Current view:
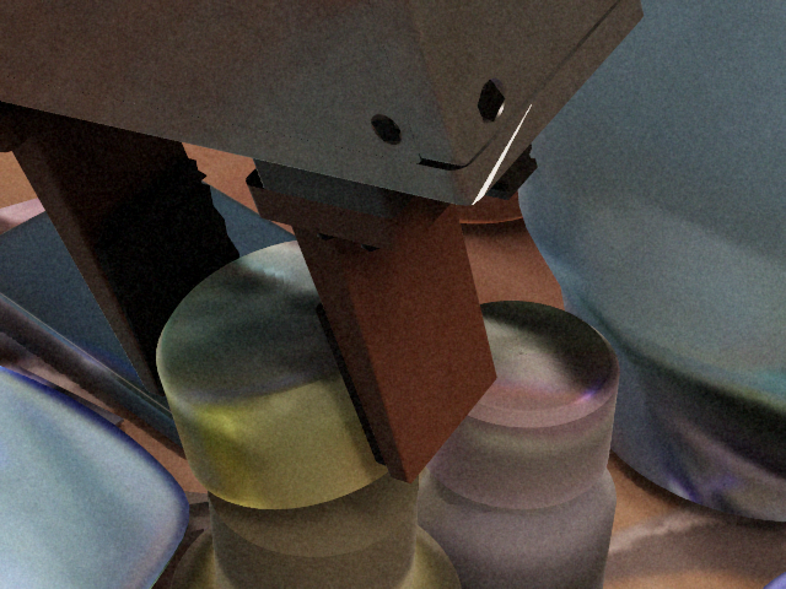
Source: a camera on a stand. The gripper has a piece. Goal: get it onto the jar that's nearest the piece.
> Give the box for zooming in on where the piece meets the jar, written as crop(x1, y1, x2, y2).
crop(180, 239, 530, 589)
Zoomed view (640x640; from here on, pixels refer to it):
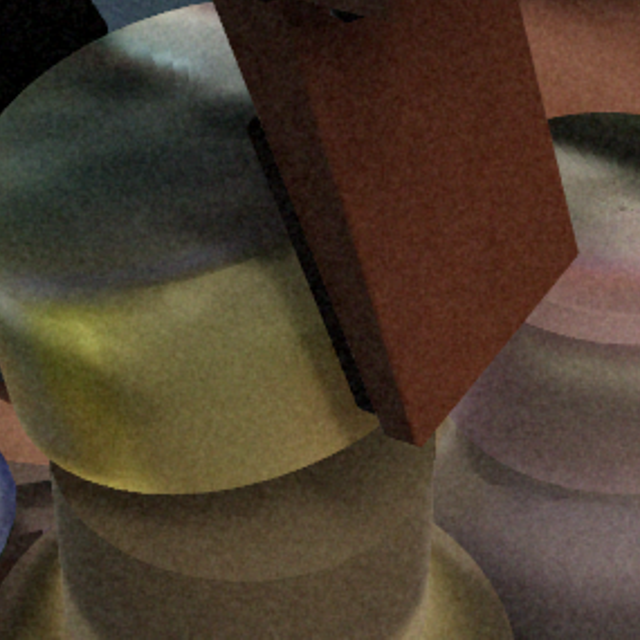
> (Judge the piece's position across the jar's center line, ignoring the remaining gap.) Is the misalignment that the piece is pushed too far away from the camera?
Yes
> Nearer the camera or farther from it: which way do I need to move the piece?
Nearer the camera.
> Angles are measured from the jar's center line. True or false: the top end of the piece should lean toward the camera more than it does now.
True
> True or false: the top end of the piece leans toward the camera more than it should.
False
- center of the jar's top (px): (243, 436)
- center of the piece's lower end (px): (241, 318)
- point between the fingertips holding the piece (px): (244, 258)
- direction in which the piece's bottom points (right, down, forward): [0.22, 0.79, 0.58]
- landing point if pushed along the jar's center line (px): (242, 377)
